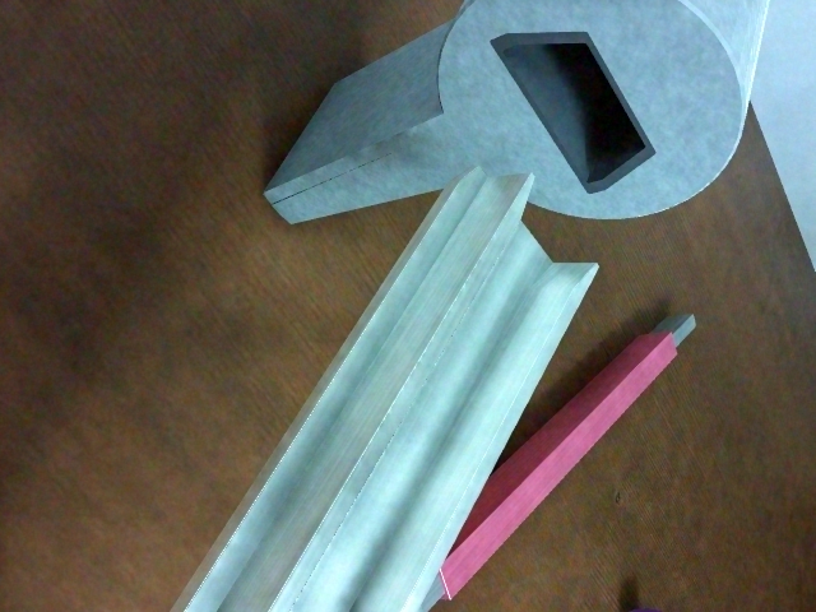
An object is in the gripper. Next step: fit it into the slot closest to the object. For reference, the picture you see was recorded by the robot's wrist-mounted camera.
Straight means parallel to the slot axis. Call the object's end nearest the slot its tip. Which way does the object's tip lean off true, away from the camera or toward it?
Toward

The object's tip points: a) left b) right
b

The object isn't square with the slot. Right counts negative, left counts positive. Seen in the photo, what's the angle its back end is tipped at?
8°

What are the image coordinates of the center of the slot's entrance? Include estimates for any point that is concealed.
[581, 109]

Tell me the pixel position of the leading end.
[538, 222]

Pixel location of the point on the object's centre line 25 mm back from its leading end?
[466, 346]

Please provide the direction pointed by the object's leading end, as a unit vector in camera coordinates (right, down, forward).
[0.49, -0.78, 0.39]

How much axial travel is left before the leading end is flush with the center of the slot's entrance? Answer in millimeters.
28.9 mm

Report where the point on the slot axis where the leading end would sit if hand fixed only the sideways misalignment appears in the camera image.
[538, 221]

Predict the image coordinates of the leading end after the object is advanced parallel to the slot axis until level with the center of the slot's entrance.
[581, 110]

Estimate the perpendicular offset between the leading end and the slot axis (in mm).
0.3
